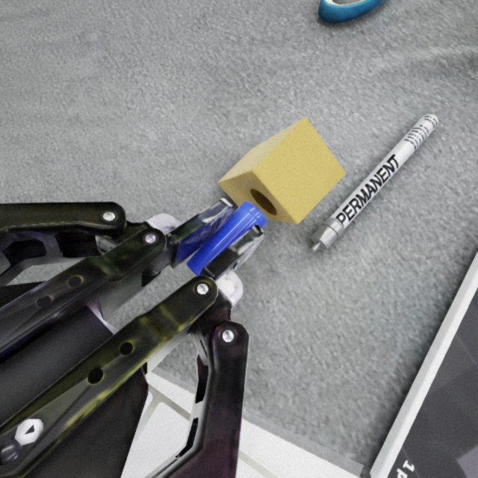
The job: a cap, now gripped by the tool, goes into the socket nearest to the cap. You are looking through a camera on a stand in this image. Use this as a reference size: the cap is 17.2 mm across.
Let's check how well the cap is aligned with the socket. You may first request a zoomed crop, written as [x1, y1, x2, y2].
[170, 140, 330, 300]
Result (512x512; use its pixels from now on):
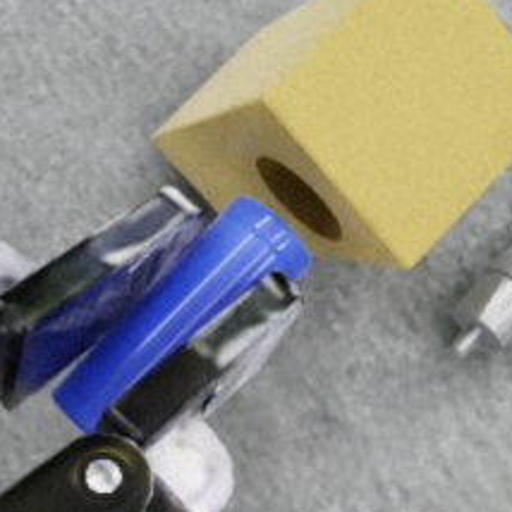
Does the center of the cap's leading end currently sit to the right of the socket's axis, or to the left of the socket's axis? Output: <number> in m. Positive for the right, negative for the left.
0.001
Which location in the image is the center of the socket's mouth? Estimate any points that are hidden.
(298, 199)
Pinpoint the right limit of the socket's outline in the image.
(340, 240)
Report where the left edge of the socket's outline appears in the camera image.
(256, 158)
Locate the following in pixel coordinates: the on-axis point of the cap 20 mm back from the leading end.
(192, 315)
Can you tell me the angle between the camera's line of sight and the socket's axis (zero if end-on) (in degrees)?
74
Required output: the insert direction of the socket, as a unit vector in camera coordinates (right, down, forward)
[0.69, -0.71, 0.12]
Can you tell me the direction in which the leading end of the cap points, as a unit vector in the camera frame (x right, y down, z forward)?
[0.68, -0.72, 0.13]
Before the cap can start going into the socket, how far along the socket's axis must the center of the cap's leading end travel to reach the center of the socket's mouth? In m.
0.006 m
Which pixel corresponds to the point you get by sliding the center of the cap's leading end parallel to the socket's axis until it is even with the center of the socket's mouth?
(299, 204)
